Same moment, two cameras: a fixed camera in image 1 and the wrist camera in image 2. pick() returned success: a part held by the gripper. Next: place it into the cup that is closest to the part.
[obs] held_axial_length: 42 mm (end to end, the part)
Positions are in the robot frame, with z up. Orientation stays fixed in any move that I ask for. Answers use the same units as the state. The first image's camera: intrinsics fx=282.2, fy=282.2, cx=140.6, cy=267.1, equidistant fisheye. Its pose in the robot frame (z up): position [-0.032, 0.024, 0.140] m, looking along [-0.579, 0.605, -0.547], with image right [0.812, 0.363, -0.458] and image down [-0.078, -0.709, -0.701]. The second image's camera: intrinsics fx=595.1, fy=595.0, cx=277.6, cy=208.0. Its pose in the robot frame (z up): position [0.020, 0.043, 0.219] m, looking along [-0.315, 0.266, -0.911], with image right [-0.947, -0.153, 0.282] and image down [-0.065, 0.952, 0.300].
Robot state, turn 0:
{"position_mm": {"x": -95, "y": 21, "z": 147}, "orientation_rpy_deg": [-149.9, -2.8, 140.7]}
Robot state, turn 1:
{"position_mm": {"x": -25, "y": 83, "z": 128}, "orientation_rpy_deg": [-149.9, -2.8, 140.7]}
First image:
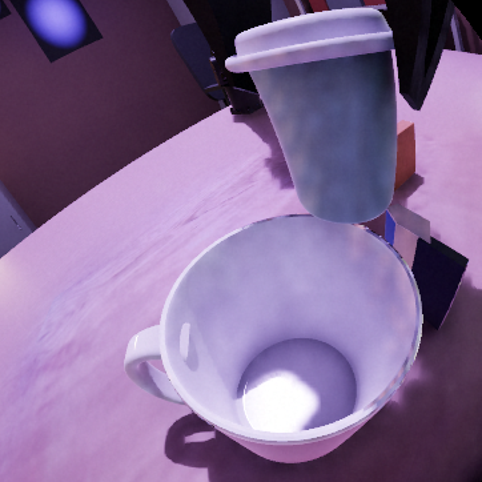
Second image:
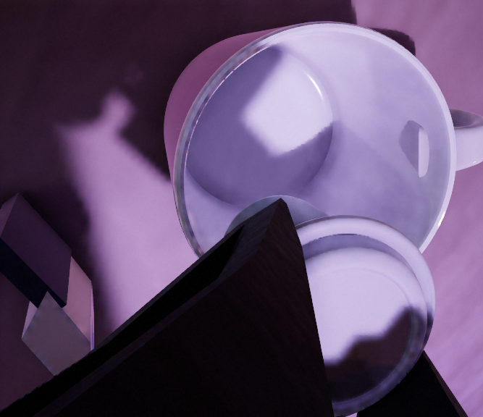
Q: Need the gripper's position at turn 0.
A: {"x": -95, "y": 21, "z": 147}

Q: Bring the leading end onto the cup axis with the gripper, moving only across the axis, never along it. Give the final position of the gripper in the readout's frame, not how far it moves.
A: {"x": -44, "y": 72, "z": 128}

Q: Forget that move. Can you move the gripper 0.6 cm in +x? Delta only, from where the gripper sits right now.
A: {"x": 6, "y": 0, "z": 0}
